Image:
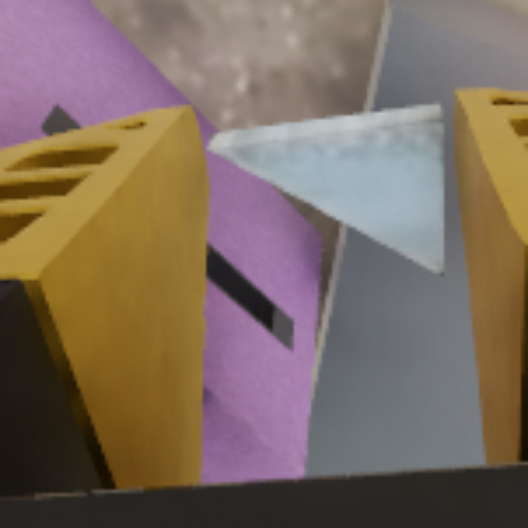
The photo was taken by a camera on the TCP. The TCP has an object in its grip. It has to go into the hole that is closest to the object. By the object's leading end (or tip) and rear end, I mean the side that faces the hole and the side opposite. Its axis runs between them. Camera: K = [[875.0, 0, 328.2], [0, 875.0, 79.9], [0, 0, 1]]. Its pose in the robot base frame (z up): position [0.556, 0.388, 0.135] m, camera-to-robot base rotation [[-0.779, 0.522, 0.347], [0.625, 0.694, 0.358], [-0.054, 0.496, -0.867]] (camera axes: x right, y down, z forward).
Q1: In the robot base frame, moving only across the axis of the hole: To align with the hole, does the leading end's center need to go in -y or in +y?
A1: -y
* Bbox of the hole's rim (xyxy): [67, 127, 275, 333]
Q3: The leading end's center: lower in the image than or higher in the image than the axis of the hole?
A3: Lower
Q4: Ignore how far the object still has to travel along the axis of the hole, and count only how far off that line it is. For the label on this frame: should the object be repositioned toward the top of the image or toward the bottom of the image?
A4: Top
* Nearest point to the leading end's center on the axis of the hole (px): (299, 158)
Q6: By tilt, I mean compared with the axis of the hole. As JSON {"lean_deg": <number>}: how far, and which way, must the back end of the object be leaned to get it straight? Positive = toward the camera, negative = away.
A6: {"lean_deg": -10}
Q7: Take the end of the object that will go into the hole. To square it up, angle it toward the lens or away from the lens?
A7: Toward the lens
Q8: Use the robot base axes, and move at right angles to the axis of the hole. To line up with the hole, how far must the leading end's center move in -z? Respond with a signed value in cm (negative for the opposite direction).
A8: 0.37
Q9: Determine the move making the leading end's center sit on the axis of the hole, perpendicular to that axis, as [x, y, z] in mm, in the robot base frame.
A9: [0.0, -8.2, -3.7]
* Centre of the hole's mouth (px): (179, 235)
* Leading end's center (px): (332, 209)
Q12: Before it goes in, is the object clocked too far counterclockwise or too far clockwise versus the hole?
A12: counterclockwise
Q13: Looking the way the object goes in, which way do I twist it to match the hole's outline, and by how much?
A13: Clockwise, 7°
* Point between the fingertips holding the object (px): (327, 144)
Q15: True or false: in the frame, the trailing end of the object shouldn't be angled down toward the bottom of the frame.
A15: False
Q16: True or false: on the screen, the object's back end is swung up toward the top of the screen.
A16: True
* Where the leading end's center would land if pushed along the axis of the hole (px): (210, 282)
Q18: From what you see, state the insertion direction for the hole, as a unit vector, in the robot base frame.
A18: [1.00, 0.00, 0.00]
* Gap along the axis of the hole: 2.47 cm
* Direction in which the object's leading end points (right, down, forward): [-0.61, 0.63, 0.48]
